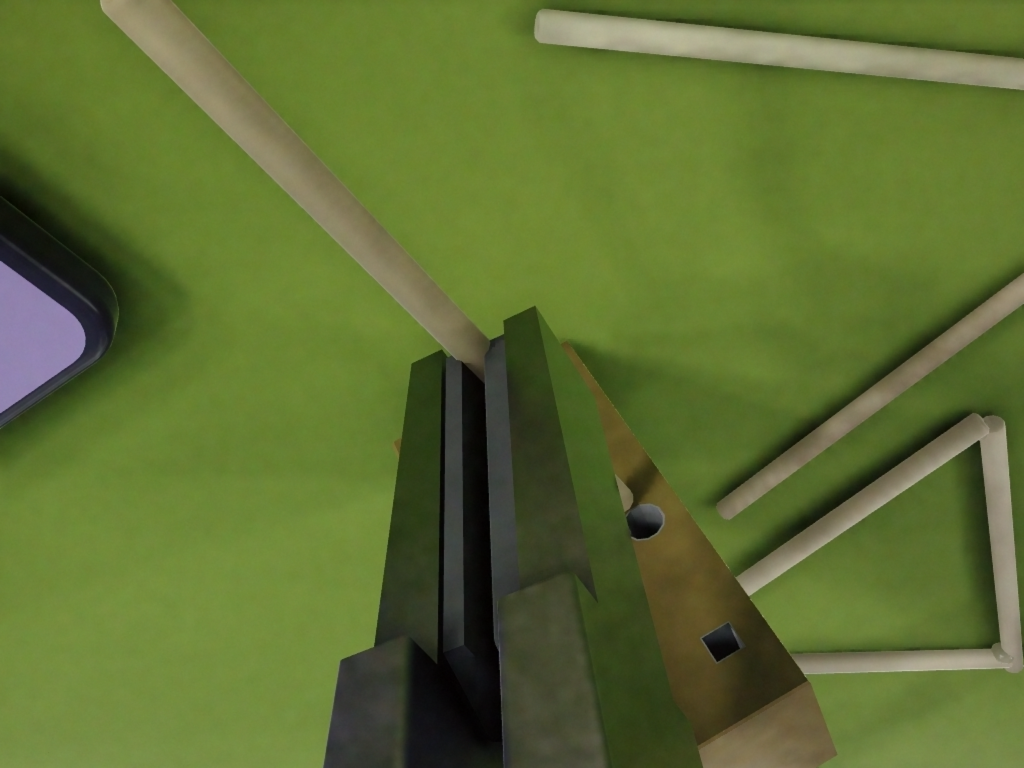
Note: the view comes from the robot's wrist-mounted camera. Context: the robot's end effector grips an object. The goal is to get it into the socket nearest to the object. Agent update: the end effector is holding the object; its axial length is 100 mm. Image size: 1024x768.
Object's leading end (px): [621, 501]
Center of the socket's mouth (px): [643, 521]
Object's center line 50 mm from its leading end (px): [452, 328]
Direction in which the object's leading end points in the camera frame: [0.44, 0.46, 0.77]
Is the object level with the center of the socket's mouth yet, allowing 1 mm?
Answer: Yes
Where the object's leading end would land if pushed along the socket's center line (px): [622, 504]
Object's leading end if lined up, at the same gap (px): [642, 519]
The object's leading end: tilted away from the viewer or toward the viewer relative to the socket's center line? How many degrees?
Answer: Away, 9 degrees
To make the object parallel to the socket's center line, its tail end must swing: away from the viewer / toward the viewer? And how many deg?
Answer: Away, 9 degrees
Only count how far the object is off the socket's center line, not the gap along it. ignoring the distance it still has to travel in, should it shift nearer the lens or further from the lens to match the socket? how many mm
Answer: nearer the lens, 5 mm
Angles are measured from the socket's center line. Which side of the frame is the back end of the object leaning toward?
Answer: Left
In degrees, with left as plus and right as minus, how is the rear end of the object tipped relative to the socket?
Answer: +9°
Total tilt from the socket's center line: 12 degrees
